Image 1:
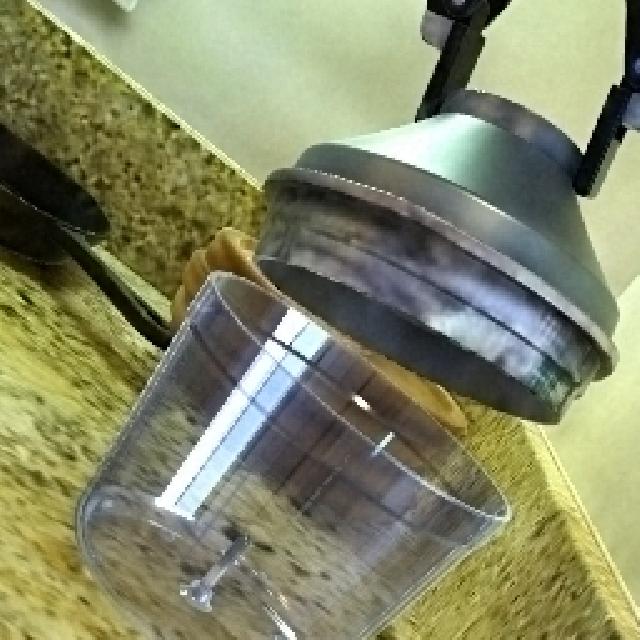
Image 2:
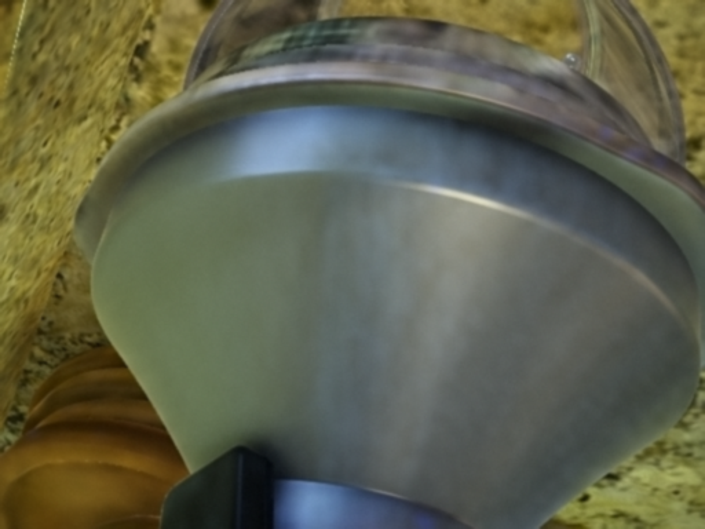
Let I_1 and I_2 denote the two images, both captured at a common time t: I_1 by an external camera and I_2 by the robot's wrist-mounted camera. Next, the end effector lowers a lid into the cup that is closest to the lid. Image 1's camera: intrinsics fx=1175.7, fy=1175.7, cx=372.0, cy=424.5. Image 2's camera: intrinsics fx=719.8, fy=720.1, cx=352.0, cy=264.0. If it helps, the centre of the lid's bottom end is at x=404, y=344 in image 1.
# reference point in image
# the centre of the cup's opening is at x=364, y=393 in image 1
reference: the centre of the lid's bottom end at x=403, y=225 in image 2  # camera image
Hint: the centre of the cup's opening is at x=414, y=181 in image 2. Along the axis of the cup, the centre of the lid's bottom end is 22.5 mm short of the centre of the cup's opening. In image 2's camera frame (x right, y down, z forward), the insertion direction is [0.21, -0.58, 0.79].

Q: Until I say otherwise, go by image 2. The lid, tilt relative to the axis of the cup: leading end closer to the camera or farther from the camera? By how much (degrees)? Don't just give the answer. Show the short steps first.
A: Leading end at x=403, y=225
50 mm back along its center line: x=370, y=410
If it were straight, that would be at x=364, y=363
The difference has a component of 52.7 px farther from the camera
At about 3.47 px/mm, that's 52.7 / 3.47 = 15.2 mm
Its tail end leans asin(15.2 / 50) = 18° that way, so its leading end points closer to the camera
=> Closer, 18 deg
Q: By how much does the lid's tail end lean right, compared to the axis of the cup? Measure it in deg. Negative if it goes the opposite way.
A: 5
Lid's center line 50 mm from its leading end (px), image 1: x=470, y=220
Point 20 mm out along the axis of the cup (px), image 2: x=403, y=220
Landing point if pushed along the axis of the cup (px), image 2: x=416, y=180
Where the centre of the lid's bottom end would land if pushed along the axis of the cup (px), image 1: x=363, y=393
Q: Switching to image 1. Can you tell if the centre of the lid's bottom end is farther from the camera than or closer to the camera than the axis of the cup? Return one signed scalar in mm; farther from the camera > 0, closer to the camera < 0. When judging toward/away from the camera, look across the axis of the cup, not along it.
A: -0.4
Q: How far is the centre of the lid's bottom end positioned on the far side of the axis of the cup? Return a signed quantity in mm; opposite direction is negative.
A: -0.4
